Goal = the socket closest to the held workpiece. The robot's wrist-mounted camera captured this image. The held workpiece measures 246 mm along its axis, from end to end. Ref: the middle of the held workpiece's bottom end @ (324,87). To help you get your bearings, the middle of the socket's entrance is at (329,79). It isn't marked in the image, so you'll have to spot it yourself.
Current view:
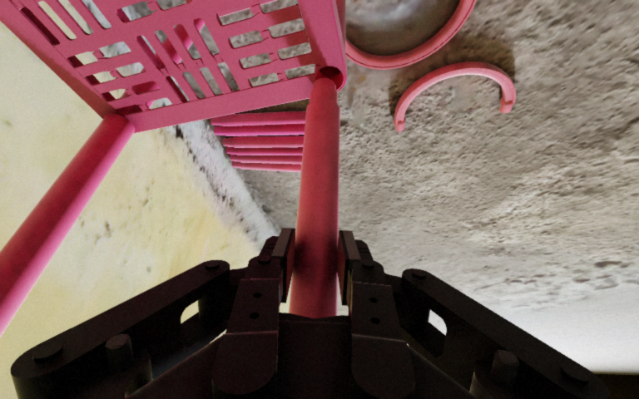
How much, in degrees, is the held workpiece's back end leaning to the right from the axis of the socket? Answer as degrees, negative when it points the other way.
1
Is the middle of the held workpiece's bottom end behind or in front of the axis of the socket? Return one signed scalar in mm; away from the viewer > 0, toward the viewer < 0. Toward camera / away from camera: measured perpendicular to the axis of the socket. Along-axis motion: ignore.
4.9
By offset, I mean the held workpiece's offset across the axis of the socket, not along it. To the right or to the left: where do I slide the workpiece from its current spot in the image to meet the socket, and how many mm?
To the right, 3.5 mm
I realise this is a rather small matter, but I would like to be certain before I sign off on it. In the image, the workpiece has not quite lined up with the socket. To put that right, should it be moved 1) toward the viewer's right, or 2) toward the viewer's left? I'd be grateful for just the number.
1
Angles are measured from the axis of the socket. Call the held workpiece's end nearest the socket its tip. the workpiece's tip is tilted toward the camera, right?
yes
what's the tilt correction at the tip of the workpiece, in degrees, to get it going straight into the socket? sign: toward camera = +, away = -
-9°
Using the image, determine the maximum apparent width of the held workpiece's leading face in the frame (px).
23
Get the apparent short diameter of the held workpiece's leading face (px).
19
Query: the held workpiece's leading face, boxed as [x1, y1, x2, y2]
[312, 77, 335, 96]
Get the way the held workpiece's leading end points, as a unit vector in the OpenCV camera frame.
[0.04, -0.88, 0.47]
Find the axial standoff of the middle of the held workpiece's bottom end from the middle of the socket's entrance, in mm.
3.8
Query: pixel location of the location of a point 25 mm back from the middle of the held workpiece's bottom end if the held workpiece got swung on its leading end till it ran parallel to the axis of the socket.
(322,107)
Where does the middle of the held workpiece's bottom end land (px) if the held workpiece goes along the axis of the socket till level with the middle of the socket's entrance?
(324,84)
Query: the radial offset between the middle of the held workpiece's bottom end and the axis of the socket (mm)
6.0
